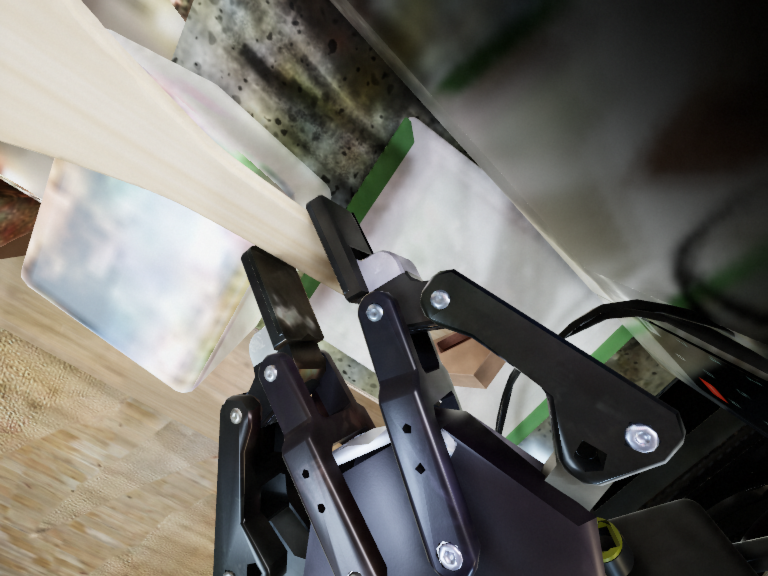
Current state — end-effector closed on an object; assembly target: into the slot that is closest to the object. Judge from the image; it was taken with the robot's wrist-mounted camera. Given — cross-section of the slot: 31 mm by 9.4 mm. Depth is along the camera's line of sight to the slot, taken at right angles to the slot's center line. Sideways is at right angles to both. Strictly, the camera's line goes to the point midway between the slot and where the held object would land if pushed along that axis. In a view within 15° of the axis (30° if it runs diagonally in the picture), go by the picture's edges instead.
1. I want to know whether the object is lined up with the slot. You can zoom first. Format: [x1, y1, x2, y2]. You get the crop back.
[380, 290, 490, 400]
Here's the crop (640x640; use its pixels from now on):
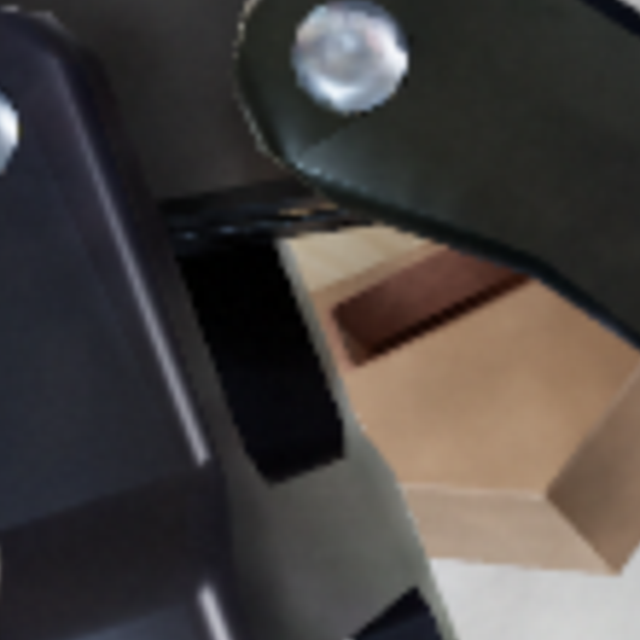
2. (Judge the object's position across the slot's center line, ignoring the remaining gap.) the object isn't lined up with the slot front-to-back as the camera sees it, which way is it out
back, away from the camera
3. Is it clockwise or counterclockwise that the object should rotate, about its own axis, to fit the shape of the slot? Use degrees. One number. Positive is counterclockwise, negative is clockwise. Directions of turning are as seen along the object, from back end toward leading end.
5
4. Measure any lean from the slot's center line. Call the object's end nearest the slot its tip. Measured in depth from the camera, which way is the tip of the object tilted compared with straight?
Away from the camera
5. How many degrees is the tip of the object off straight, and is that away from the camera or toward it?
12°, away from the camera
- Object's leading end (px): (377, 241)
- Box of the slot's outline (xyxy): [329, 195, 582, 370]
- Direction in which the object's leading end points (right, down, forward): [0.51, 0.34, 0.79]
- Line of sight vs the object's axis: 25 deg
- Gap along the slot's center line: 9.4 mm
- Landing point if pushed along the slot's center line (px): (407, 276)
